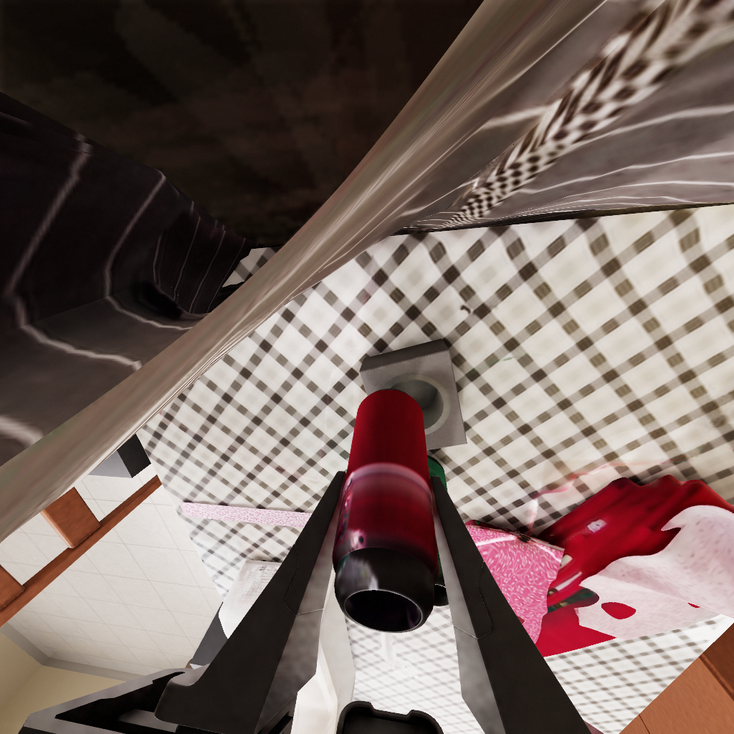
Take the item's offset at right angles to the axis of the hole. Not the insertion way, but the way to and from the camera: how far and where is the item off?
6.5 mm too close to the camera
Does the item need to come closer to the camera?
No.
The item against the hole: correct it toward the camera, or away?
away
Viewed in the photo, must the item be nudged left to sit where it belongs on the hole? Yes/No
No
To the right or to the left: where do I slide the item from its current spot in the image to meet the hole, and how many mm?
To the right, 19.2 mm
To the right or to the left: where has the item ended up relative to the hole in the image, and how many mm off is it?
To the left, 19.2 mm
